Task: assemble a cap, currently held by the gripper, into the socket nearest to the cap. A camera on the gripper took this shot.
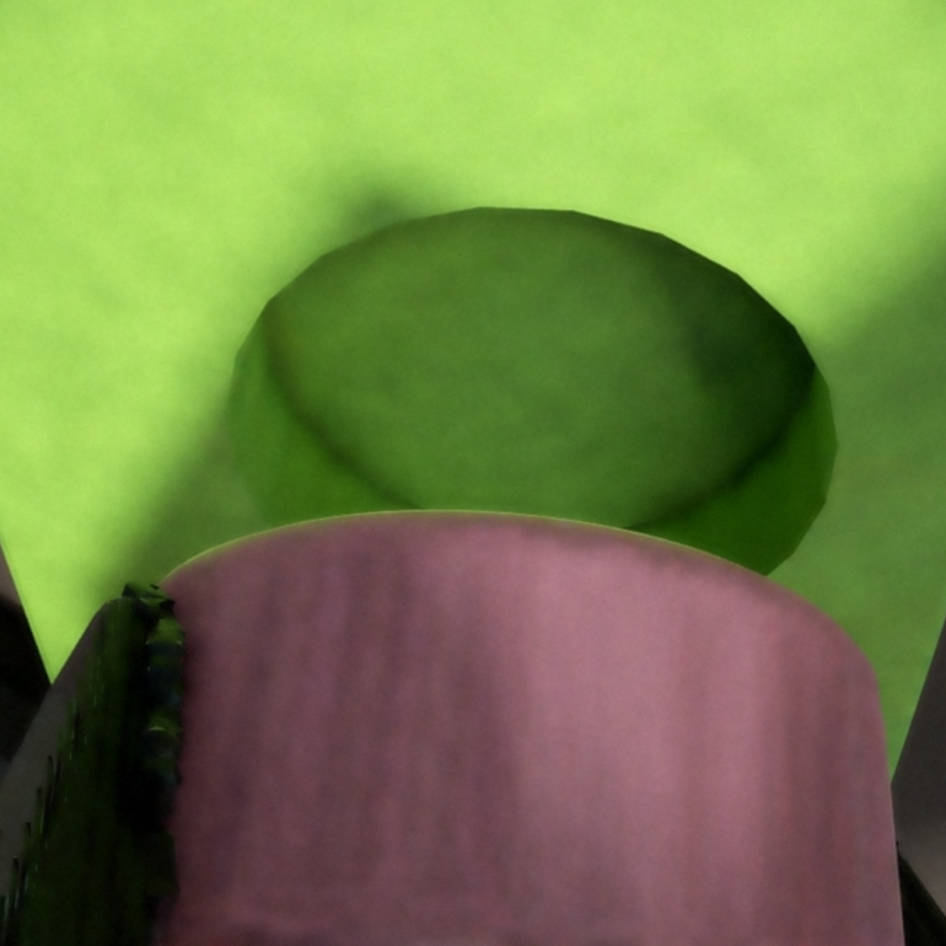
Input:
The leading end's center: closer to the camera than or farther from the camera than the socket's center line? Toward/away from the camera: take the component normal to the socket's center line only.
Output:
closer

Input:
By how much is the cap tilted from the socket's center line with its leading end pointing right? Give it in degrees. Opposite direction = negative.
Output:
-2

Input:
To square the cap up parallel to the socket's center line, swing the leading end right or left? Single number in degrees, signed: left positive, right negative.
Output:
-2

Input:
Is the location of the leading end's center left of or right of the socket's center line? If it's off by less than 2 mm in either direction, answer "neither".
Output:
neither

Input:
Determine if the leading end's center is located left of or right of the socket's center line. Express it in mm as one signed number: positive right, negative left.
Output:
-0.5

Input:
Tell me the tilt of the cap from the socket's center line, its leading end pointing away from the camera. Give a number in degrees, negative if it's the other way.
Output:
-16

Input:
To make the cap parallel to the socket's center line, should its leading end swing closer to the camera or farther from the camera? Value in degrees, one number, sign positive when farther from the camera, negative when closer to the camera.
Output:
16
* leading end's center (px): [496, 662]
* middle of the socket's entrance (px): [523, 457]
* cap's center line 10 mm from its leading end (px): [487, 799]
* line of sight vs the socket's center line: 45°
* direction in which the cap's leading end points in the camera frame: [0.09, -0.83, 0.55]
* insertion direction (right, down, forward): [0.12, -0.65, 0.75]

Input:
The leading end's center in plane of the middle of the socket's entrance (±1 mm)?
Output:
no
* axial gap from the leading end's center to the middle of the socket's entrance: 26.8 mm
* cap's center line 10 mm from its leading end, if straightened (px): [484, 782]
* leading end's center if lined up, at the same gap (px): [499, 705]
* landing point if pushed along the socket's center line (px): [522, 414]
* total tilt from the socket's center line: 16°
